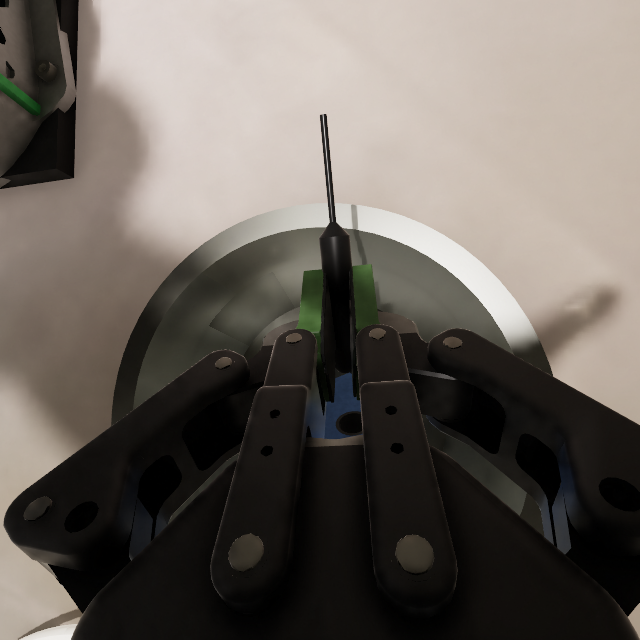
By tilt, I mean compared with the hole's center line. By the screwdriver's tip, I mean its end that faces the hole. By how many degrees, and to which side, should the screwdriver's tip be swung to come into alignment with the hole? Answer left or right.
2 degrees, right

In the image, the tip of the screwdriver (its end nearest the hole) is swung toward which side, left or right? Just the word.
left

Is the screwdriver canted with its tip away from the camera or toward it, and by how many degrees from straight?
Tip toward the camera, 15°
